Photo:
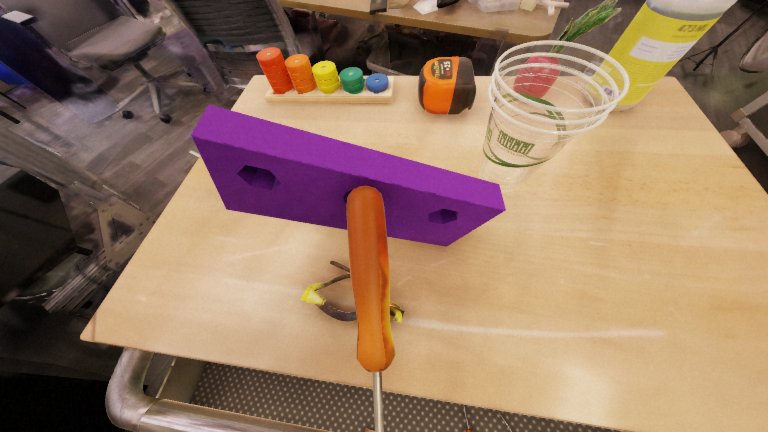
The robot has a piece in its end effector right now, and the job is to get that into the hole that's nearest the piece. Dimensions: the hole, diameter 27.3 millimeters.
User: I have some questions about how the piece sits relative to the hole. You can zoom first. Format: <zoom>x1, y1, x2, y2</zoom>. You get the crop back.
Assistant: <zoom>260, 130, 490, 360</zoom>
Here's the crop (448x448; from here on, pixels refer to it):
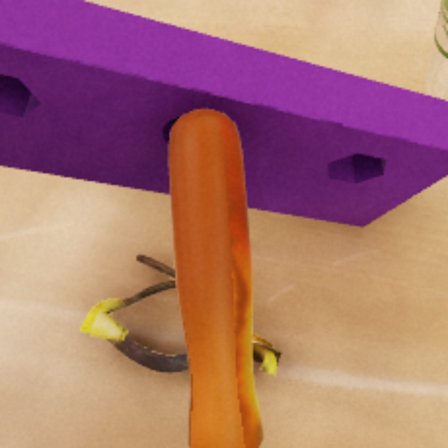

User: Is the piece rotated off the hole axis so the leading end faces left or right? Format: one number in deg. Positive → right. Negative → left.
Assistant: -7.6

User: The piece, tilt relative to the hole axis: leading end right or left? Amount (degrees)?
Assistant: left, 7.6 degrees

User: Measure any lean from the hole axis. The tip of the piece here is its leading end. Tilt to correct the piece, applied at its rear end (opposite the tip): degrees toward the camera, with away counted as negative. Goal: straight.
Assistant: 16.1°

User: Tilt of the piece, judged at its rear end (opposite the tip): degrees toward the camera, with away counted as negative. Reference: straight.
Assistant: -16.1°

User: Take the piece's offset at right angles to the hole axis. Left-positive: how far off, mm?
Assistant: -1.3 mm

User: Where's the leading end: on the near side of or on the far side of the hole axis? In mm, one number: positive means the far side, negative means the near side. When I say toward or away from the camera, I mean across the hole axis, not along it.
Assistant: -18.6

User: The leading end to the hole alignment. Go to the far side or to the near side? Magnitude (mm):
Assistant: far side, 18.6 mm

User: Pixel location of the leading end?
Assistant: [203, 112]

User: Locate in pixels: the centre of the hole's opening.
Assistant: [197, 136]

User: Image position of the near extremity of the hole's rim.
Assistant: [199, 115]

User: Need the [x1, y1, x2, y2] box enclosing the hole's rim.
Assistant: [161, 115, 233, 154]

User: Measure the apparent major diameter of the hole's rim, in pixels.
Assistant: 71 px

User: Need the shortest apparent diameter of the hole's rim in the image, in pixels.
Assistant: 38 px

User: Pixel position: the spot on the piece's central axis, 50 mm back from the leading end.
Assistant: [211, 258]

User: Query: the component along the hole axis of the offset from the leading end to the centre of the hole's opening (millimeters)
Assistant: 1.9 mm

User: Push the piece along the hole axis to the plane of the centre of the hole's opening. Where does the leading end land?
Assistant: [203, 107]
